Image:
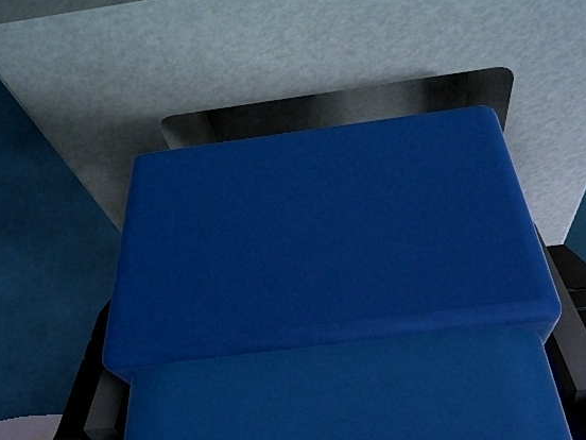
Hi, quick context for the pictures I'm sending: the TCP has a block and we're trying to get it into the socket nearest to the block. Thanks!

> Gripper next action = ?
Tilt the block's rear end 2.1° toward the camera, pivoting on its leading end. Shift the block 4.8 mm right and 3.0 mm away from the camera. Then push it straight in.
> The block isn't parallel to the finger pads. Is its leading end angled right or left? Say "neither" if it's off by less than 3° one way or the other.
neither
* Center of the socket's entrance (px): (348, 197)
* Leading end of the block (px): (329, 224)
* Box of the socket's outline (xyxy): [153, 64, 516, 282]
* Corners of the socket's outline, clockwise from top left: (153, 118), (516, 64), (480, 252), (241, 282)
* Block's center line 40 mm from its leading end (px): (347, 416)
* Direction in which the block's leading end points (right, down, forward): [-0.06, -0.81, 0.58]
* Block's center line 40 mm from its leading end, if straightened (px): (347, 414)
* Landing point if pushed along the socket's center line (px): (326, 192)
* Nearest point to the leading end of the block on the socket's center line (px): (352, 229)
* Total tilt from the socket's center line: 2.2°
